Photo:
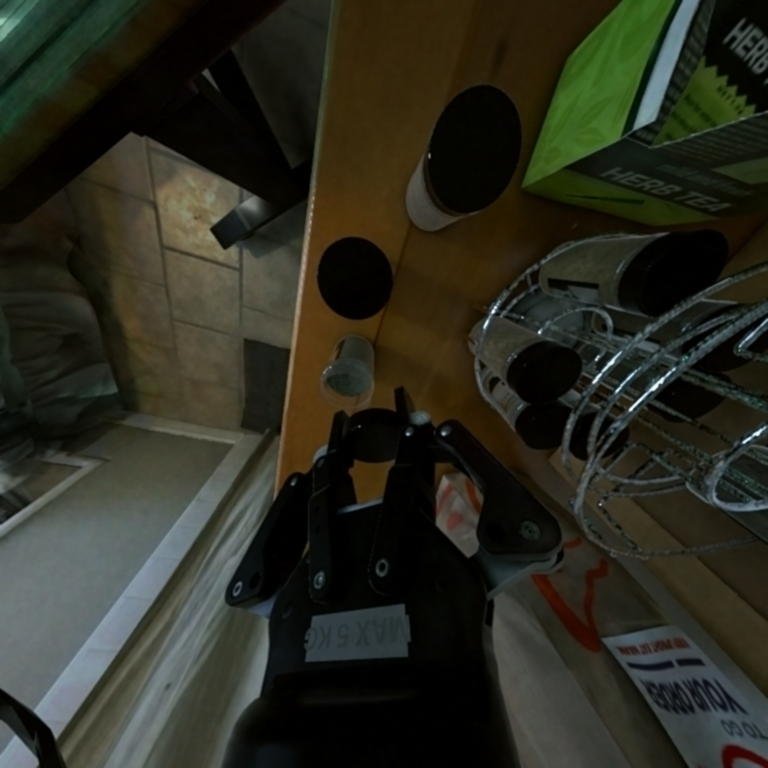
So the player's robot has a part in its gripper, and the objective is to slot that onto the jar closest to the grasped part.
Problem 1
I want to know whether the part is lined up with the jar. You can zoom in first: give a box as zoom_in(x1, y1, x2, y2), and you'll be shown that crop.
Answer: zoom_in(230, 300, 440, 510)
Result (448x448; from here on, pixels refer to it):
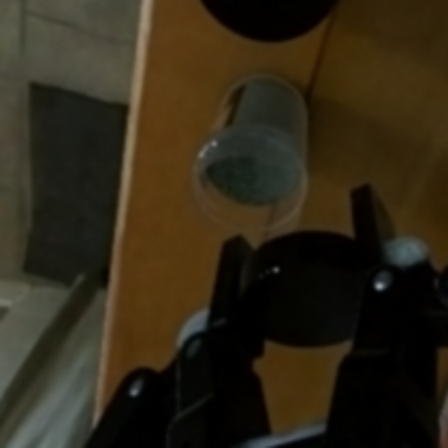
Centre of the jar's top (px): [249, 186]
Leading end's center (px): [311, 277]
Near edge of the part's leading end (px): [320, 229]
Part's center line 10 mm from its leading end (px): [312, 303]
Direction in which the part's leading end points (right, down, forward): [-0.05, -0.65, 0.76]
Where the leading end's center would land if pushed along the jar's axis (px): [311, 209]
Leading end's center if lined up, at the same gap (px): [235, 251]
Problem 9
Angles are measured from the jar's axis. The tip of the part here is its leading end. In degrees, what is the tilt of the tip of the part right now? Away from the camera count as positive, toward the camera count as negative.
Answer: -11°
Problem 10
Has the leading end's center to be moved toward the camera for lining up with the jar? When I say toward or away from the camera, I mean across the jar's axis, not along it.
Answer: Yes
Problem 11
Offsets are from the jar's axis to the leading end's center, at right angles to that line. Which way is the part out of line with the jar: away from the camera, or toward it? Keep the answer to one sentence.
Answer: It is out of line away from the camera.
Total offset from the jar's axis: 26 mm
